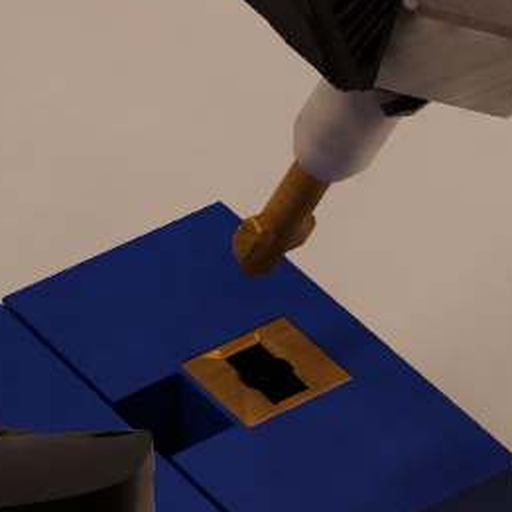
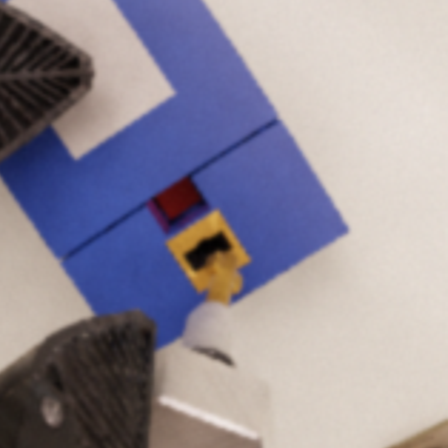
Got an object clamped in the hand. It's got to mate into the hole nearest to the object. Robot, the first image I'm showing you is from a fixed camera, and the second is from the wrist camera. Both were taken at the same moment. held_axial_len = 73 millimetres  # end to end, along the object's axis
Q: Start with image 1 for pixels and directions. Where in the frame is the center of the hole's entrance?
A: [266, 370]
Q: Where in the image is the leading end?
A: [249, 269]
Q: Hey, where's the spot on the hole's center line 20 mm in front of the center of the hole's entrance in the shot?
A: [257, 258]
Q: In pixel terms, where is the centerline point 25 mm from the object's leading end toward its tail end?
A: [322, 157]
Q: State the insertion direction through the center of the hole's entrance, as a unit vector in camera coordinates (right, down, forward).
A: [0.04, 0.79, 0.62]
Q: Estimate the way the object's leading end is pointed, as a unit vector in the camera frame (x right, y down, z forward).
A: [-0.42, 0.61, 0.68]
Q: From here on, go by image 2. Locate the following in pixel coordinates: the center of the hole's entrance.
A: [208, 251]
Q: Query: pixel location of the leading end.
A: [228, 254]
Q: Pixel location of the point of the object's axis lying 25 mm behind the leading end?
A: [214, 314]
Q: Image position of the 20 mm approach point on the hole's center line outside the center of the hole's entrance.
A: [209, 263]
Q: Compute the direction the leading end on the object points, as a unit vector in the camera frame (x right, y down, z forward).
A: [0.17, -0.70, 0.69]
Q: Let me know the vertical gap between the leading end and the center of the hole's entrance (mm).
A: 14.1
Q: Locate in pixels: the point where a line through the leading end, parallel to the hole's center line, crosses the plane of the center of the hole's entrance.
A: [226, 246]
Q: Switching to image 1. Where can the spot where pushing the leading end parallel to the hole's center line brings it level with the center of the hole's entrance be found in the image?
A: [255, 347]
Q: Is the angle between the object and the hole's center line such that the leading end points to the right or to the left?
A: Left
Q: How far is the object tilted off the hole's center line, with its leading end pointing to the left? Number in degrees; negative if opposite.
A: 26.4
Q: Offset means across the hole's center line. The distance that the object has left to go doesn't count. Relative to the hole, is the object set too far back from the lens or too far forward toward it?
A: Too far back from the lens, 5.3 mm.
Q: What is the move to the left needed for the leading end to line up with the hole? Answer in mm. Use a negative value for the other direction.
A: -1.2
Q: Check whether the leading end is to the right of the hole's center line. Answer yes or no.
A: No
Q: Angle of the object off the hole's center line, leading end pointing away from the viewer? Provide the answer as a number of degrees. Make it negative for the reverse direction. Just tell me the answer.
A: 12.3
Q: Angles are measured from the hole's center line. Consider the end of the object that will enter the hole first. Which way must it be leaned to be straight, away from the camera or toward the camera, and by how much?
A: Toward the camera, 12.3°
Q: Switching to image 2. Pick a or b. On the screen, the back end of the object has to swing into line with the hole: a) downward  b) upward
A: b
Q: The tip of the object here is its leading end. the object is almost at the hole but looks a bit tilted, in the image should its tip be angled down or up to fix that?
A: its tip should be angled down.
